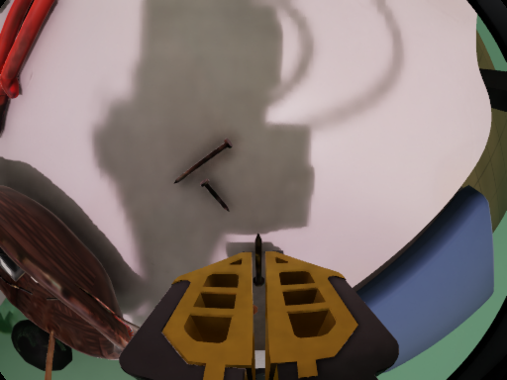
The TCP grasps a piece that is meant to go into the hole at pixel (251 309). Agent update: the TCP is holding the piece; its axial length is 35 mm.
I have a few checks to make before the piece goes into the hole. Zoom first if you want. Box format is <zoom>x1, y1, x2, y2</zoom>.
<zoom>190, 220, 320, 350</zoom>
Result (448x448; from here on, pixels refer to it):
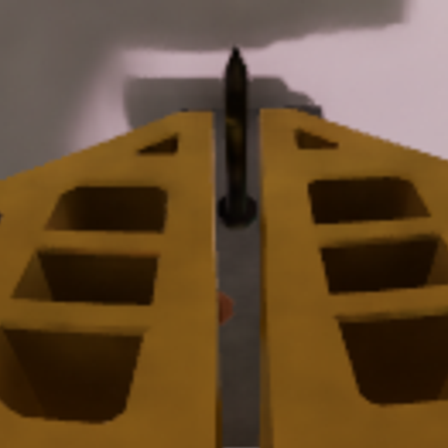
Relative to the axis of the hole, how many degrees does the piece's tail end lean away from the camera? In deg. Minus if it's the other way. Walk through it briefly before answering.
If it were straight, the piece would be seen about 40° from end-on
It's seen about 33° from end-on
Its tail end leans 40 - 33 = 7° towards the camera, so its leading end points away from the camera
Final answer: -7
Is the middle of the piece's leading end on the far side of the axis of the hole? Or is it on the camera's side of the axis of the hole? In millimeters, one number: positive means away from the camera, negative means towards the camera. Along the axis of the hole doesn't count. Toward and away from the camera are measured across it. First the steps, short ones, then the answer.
Leading end at (236, 213), hole at (211, 308)
Gap along the axis ≈ 20.9 mm
Pushed straight in, it lands at (237, 290)
Its miss has a component of 16.6 px away from the camera
Scale that way ≈ 4.89 px/mm
Offset = 16.6 / 4.89 = 3.4 mm
Final answer: 3.4
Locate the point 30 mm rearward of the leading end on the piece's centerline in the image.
(235, 75)
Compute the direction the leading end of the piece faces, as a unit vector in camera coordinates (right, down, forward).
[0.02, 0.84, 0.54]
